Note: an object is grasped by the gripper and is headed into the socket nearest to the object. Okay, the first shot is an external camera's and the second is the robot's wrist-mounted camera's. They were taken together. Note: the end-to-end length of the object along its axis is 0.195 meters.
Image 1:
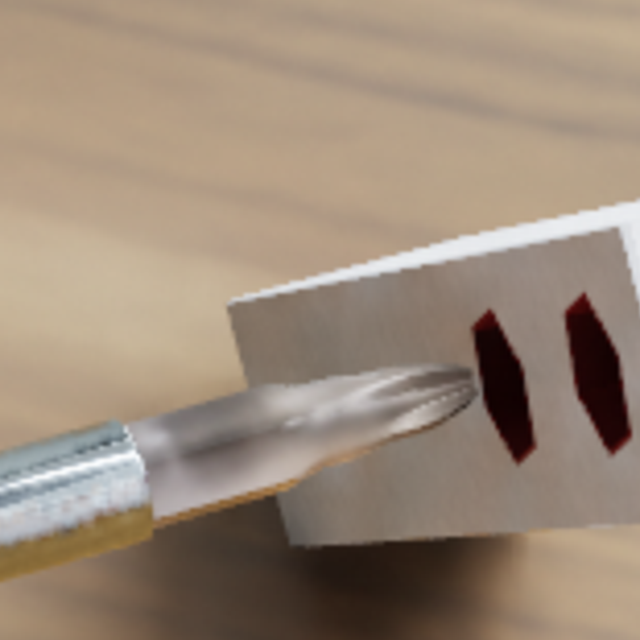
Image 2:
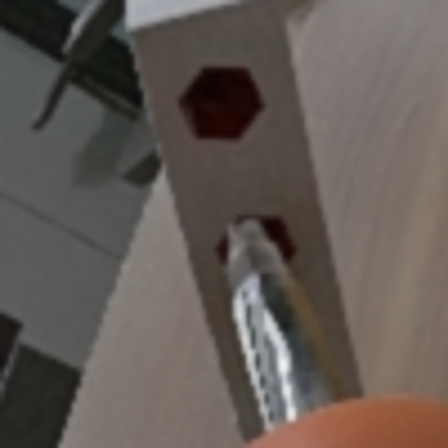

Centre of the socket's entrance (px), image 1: (503,387)
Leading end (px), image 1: (470,381)
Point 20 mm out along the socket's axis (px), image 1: (228,463)
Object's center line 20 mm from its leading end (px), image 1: (194,460)
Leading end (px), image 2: (242,228)
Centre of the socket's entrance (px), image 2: (256,250)
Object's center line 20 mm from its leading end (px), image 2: (263,288)
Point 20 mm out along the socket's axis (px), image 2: (278,314)
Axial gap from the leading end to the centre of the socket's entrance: 3.7 mm
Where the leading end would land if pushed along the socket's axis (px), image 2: (239,217)
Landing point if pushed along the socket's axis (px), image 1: (521,367)
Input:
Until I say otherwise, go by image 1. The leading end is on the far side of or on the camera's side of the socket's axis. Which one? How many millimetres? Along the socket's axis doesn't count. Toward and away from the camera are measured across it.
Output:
5.4 mm to the camera's side
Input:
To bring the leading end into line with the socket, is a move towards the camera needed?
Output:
No
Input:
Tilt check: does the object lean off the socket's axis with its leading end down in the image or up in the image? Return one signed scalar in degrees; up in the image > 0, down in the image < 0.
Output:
1
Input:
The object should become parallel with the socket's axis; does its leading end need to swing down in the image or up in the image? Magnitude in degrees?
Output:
1° down
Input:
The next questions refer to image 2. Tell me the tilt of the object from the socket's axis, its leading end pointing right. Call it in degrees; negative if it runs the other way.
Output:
-1
